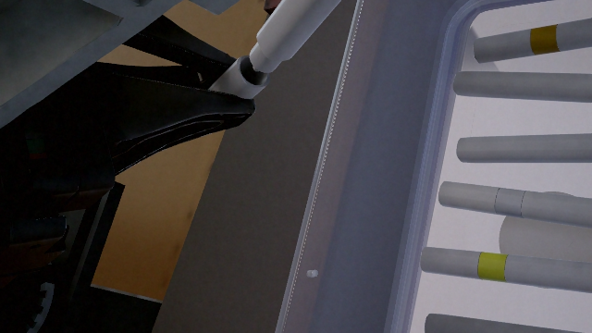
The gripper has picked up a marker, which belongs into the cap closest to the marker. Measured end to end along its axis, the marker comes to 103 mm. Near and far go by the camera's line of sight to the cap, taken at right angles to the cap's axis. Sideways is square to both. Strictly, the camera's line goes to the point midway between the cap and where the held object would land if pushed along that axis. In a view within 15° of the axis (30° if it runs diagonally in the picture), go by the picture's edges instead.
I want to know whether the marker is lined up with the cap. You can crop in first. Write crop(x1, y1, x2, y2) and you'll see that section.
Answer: crop(220, 10, 330, 120)
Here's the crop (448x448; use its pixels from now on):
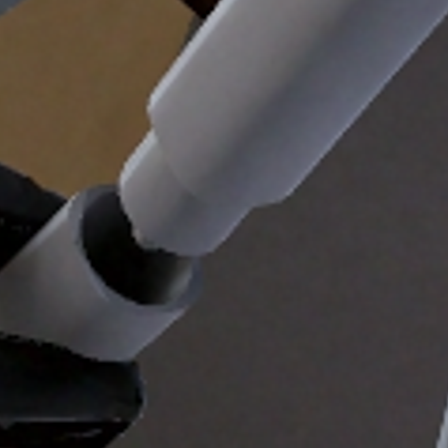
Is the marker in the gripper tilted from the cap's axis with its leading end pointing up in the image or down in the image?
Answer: Down
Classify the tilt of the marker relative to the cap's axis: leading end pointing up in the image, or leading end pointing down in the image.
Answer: Down
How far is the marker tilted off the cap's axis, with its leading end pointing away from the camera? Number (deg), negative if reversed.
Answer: 2
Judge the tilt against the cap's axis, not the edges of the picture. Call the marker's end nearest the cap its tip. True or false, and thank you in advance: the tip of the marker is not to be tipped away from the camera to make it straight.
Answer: True
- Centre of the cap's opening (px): [136, 248]
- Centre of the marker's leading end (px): [143, 241]
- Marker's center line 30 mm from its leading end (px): [307, 38]
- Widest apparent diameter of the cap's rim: 130 px
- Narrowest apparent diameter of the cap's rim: 93 px
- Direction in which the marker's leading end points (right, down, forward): [-0.47, 0.40, 0.79]
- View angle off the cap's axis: 43°
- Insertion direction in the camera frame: [-0.55, 0.35, 0.76]
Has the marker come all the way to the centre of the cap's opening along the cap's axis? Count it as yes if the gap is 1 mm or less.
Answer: Yes
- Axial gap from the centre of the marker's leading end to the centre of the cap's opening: 1 mm
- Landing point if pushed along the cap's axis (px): [139, 245]
